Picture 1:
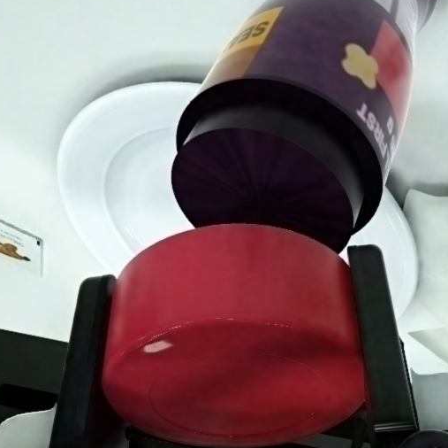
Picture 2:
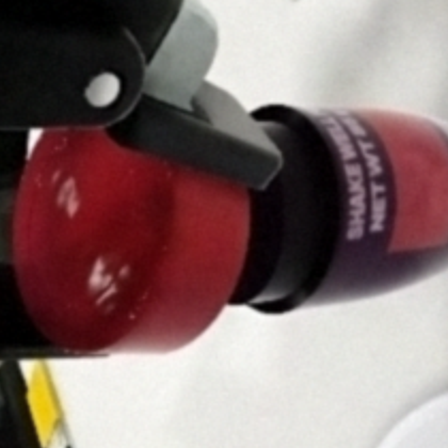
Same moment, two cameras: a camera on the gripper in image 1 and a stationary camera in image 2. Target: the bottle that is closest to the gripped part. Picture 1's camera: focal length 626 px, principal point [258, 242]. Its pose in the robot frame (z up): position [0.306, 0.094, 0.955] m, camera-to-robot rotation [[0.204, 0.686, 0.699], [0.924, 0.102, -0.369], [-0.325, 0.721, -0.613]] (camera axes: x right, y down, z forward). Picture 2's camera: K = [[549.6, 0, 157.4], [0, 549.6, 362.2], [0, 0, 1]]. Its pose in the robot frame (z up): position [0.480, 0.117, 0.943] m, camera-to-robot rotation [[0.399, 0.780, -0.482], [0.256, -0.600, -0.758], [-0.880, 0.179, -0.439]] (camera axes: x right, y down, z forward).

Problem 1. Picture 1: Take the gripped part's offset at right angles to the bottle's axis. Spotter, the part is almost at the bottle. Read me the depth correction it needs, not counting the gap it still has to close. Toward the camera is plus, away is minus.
+4.9 mm
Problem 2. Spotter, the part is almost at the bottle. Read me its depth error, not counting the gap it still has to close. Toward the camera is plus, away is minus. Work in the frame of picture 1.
-4.9 mm
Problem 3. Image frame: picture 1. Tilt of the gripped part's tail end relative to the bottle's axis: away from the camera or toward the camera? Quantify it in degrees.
Toward, 7°
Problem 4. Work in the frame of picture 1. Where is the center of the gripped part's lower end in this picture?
[237, 305]
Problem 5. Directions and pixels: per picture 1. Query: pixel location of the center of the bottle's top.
[259, 205]
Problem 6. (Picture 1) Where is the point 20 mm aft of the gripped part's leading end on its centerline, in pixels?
[238, 395]
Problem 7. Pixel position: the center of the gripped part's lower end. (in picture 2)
[154, 238]
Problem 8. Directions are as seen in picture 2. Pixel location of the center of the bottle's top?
[226, 217]
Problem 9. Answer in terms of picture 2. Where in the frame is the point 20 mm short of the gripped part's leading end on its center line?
[78, 221]
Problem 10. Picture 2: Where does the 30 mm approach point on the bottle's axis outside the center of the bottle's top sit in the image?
[110, 226]
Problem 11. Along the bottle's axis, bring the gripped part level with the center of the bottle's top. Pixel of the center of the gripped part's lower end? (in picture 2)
[241, 230]
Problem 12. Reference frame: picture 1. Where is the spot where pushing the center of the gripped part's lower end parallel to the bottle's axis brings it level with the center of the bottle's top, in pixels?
[271, 227]
